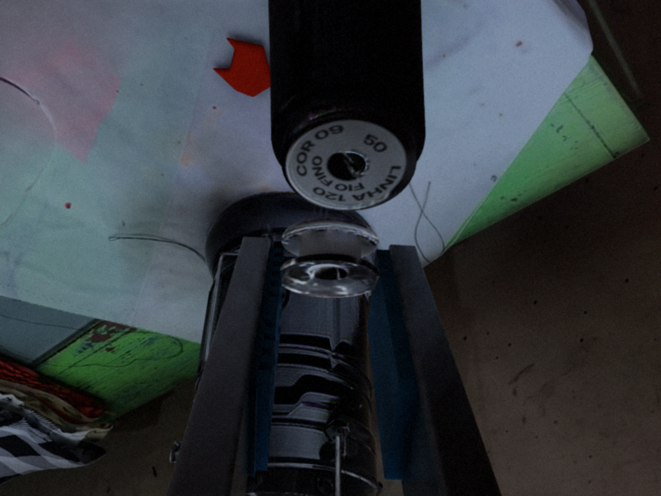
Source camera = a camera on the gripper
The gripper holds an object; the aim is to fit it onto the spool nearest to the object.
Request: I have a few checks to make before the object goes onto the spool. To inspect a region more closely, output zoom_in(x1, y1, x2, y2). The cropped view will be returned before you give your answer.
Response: zoom_in(140, 40, 430, 330)
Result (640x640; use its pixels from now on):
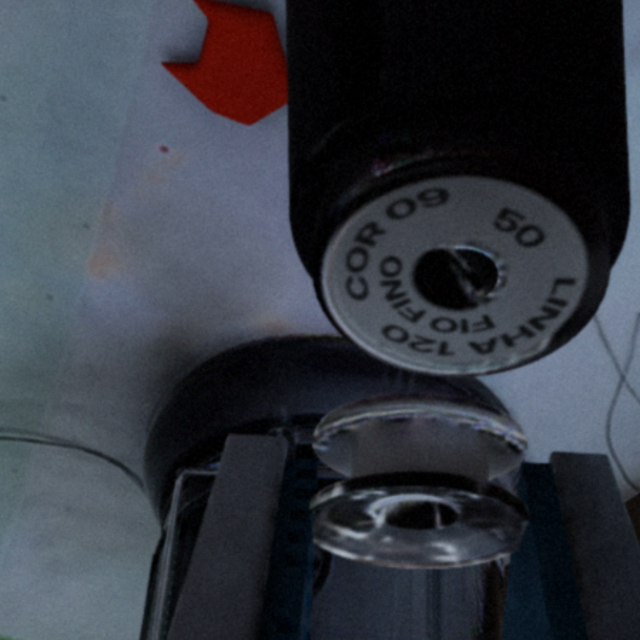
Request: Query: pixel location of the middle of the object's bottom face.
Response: (419, 439)
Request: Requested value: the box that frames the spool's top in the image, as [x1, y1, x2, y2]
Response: [312, 156, 610, 378]
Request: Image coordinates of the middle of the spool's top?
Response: (461, 276)
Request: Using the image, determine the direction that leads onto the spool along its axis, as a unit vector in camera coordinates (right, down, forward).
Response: [0.01, -0.77, 0.64]
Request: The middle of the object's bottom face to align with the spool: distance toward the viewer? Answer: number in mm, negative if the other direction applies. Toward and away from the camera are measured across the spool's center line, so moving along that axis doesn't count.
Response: +2.3
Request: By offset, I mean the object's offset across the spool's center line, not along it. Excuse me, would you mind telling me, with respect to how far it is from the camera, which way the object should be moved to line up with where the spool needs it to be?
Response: Nearer the camera
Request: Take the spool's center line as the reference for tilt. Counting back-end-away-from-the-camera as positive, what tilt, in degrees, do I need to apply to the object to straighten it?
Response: -16 degrees
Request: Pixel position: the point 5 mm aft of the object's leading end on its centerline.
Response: (418, 486)
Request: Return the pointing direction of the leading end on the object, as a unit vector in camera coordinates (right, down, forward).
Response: [0.02, -0.91, 0.41]
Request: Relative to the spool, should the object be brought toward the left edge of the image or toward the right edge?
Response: It should be brought toward the right edge.
